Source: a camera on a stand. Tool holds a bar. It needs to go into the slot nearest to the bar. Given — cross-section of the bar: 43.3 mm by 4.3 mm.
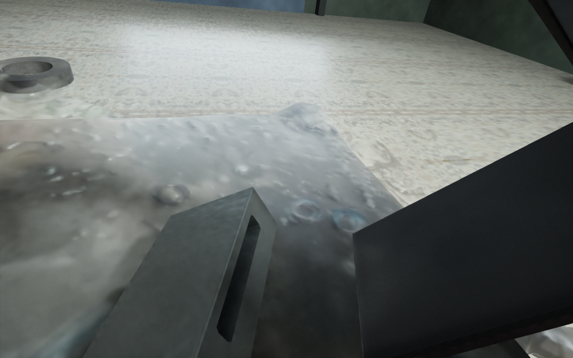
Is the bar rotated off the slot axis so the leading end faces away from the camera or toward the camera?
away
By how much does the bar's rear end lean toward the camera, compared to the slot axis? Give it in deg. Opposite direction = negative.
12
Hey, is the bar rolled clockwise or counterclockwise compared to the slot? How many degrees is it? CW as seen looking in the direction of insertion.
clockwise, 1°
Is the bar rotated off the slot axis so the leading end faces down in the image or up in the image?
down
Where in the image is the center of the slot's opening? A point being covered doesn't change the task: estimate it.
(242, 268)
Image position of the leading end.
(358, 291)
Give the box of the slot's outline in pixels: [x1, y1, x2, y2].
[215, 213, 260, 344]
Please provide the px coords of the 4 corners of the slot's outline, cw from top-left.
(251, 213), (260, 226), (230, 344), (215, 330)
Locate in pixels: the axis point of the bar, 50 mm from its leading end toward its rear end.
(561, 209)
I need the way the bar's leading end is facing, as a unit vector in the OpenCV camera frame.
[-0.74, 0.50, 0.45]
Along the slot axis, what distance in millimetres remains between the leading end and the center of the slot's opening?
35.3 mm
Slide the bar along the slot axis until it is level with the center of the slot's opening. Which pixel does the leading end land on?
(251, 312)
